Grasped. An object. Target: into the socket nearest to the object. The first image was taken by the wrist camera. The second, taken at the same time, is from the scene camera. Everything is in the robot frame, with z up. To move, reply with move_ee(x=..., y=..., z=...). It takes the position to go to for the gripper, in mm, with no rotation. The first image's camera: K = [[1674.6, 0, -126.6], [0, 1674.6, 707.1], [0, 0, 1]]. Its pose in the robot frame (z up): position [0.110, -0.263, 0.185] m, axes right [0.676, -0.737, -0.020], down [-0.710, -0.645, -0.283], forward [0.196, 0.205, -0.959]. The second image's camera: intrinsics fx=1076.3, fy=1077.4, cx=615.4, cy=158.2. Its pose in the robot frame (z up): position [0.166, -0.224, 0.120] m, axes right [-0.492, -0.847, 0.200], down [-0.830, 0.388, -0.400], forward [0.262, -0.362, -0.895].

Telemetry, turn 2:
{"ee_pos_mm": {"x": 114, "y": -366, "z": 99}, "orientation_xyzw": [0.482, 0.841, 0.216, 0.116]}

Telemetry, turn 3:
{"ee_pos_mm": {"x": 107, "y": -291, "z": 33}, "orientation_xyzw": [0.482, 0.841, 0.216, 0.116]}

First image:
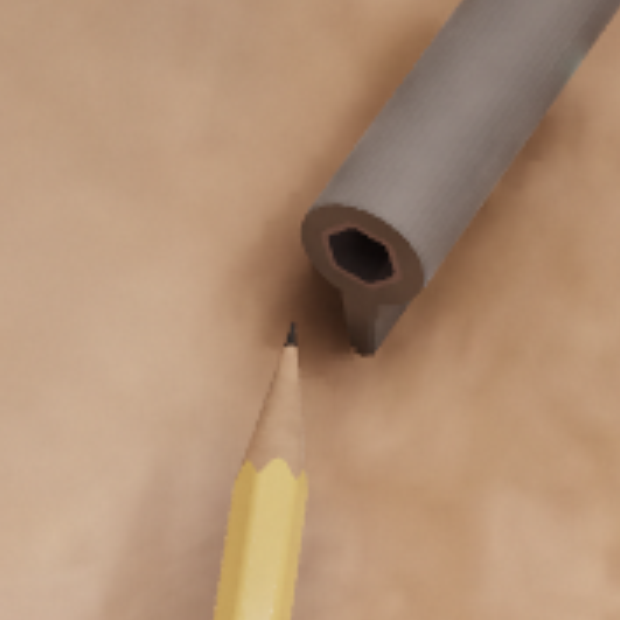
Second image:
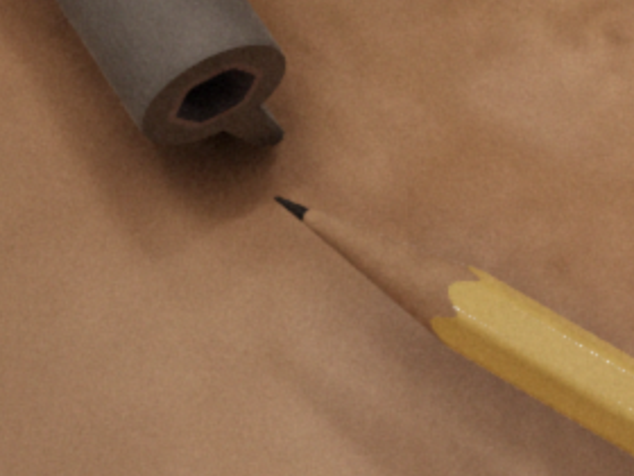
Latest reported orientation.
[0.482, 0.841, 0.216, 0.116]
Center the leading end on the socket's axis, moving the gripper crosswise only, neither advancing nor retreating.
move_ee(x=107, y=-292, z=29)
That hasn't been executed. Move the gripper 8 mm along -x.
move_ee(x=99, y=-291, z=33)
